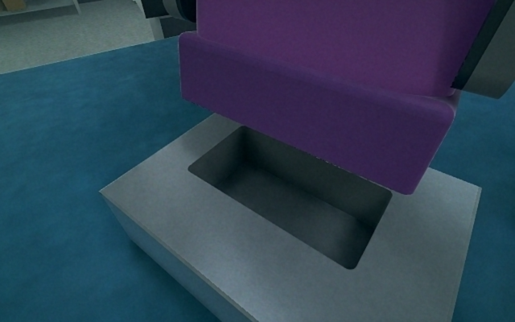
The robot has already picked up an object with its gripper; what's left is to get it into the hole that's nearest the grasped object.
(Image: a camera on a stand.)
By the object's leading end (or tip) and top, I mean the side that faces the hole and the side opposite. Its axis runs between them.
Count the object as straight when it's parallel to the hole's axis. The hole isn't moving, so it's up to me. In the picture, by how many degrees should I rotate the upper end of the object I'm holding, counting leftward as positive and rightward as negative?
5.7°
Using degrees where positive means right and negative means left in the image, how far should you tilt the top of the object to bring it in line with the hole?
-5.7°
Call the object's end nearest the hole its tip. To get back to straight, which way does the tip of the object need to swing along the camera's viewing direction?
Away from the camera
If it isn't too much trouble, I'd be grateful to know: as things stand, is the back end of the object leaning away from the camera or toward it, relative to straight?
Away
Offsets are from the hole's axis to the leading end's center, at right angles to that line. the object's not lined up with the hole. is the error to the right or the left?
to the right
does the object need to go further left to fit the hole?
yes
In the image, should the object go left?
Yes
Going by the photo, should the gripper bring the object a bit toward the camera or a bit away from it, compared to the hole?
A bit away from the camera, 3 mm.
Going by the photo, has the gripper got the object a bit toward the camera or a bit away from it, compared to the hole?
A bit toward the camera, 3 mm.
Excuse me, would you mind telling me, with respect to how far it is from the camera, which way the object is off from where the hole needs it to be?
Too near the camera
